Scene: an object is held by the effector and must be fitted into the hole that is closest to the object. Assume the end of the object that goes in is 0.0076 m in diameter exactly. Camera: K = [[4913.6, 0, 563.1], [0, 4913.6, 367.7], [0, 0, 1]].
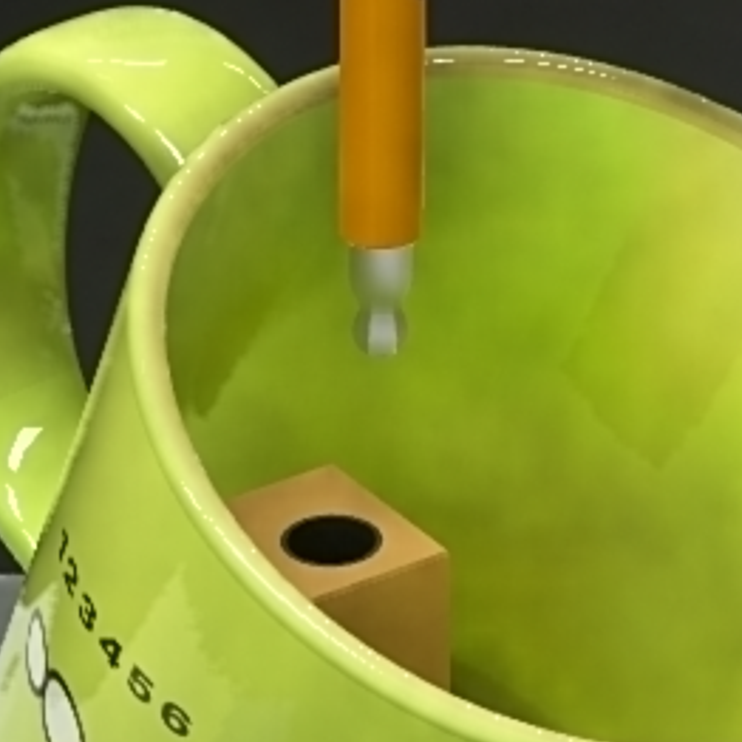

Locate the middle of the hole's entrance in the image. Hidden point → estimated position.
(331, 540)
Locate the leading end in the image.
(380, 350)
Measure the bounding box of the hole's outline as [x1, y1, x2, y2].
[286, 517, 376, 563]
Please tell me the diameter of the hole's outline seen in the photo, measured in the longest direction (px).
90 px
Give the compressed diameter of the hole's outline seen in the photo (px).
46 px
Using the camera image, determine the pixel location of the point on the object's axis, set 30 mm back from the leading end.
(382, 38)
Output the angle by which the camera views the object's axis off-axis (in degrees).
67°
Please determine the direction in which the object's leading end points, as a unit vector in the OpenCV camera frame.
[-0.02, 0.92, 0.39]
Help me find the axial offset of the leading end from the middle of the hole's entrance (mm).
21 mm
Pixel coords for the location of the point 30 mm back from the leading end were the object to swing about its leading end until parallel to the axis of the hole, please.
(375, 52)
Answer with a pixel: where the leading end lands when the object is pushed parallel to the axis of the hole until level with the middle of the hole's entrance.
(383, 549)
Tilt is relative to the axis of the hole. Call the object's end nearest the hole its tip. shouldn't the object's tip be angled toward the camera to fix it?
no
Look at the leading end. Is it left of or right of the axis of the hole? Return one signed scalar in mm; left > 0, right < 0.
-5
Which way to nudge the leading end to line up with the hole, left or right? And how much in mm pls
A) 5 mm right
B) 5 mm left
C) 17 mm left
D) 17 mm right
B
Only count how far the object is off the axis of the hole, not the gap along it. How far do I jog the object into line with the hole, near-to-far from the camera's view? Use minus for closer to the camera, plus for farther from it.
+2 mm
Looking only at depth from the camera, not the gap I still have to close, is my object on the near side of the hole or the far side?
It's on the near side.
